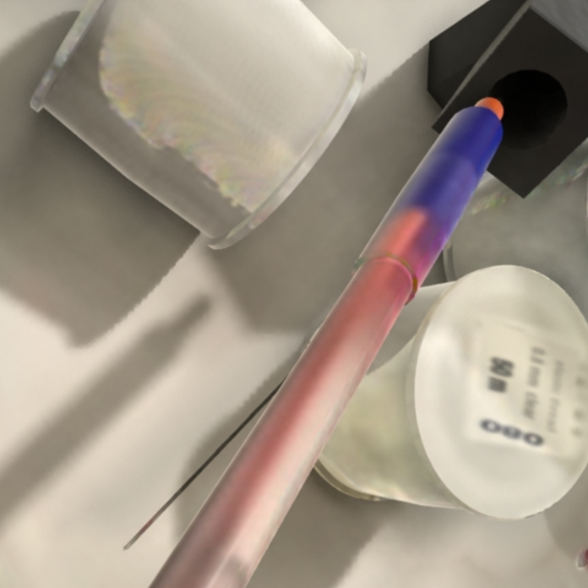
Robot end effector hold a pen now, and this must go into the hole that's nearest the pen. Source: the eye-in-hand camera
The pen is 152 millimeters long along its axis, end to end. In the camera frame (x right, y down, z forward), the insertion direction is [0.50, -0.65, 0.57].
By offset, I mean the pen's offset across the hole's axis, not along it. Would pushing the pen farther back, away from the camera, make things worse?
No
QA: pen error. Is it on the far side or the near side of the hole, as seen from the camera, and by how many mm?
Near side, 1.7 mm
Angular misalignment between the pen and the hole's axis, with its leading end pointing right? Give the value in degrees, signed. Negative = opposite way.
-0.2
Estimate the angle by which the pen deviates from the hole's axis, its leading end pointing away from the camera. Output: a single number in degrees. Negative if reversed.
0.6
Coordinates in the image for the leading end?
x=489, y=109
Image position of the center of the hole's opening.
x=523, y=110
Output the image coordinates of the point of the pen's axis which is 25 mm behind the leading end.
x=455, y=165
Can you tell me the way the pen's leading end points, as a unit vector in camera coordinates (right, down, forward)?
[0.49, -0.65, 0.58]
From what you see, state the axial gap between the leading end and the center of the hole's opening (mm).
9.2
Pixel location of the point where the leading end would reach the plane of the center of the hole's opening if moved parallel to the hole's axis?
x=501, y=90
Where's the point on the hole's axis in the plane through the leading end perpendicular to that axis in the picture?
x=512, y=129
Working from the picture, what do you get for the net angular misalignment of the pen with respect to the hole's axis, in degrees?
0.6
